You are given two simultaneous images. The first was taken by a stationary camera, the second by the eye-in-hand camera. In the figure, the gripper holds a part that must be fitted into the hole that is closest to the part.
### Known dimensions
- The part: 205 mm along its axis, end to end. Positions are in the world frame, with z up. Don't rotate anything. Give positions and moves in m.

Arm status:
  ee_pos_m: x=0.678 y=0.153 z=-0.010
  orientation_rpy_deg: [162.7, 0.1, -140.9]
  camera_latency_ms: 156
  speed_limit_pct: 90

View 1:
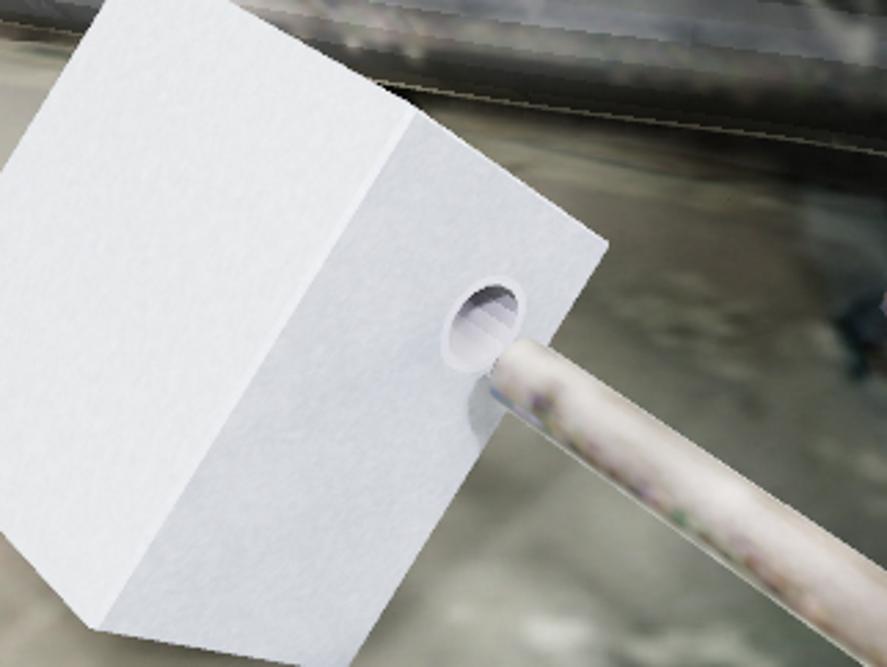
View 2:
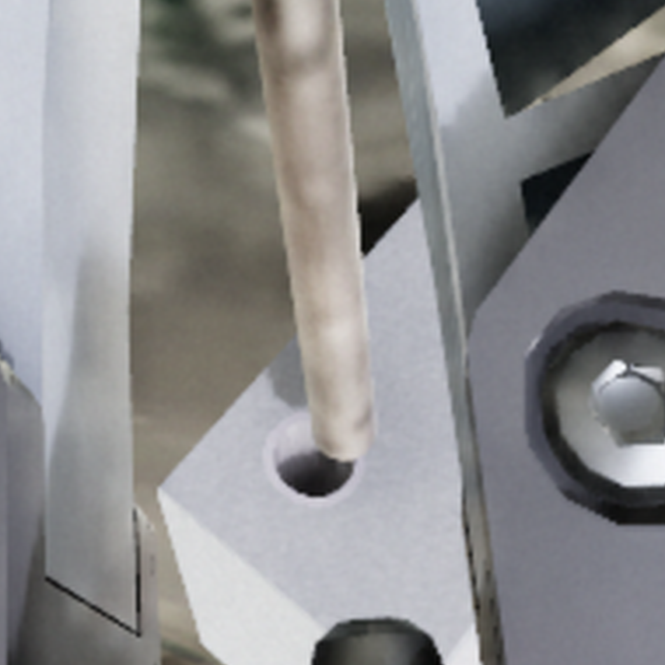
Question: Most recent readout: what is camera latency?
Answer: 156 ms
